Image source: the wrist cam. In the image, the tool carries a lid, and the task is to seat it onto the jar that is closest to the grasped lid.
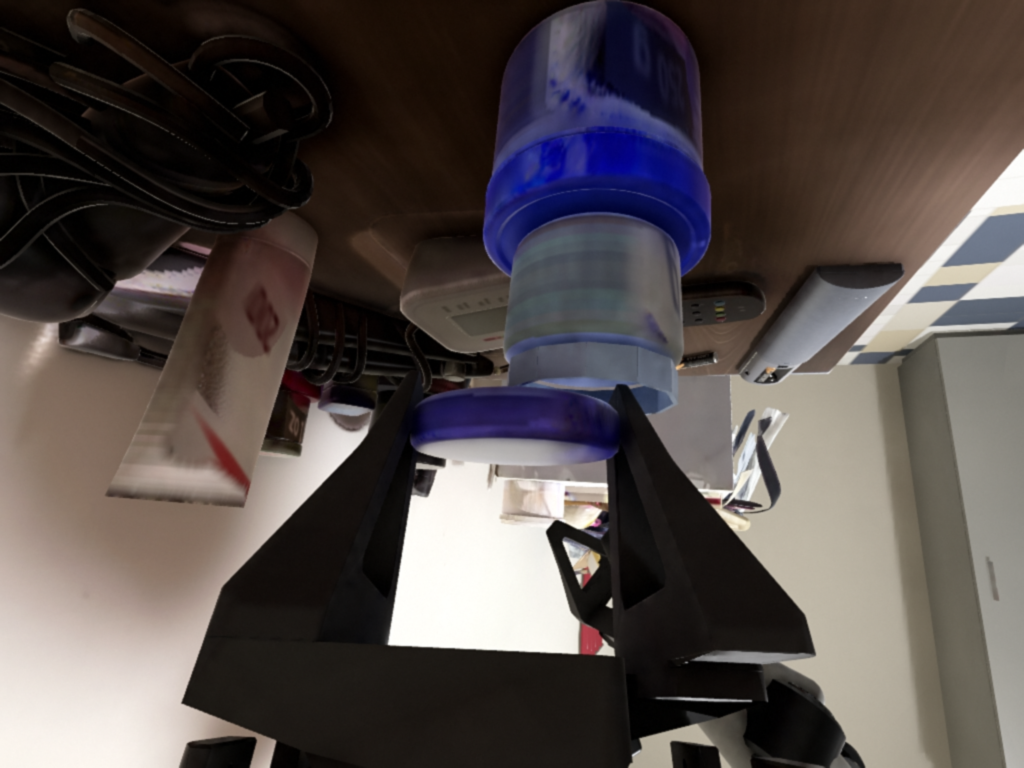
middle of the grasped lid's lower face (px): (517, 410)
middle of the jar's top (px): (588, 400)
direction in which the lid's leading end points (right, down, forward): [0.05, -0.96, 0.28]
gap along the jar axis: 7 mm
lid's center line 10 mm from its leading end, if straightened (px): (515, 443)
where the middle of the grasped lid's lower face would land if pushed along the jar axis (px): (519, 388)

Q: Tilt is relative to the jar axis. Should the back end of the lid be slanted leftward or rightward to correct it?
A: It should be slanted leftward.

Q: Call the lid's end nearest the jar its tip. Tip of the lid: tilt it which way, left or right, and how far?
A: 2° to the right

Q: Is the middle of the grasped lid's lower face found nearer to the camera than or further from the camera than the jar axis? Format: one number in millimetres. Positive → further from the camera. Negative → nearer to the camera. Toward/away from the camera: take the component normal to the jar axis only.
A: -10

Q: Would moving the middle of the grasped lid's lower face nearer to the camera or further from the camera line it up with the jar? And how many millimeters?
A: 10 mm further

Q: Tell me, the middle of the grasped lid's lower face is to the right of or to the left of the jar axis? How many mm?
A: 21 mm left

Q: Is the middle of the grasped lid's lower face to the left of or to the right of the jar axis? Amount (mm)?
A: 21 mm left

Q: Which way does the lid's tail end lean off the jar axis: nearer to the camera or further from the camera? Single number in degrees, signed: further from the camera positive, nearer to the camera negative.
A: -1
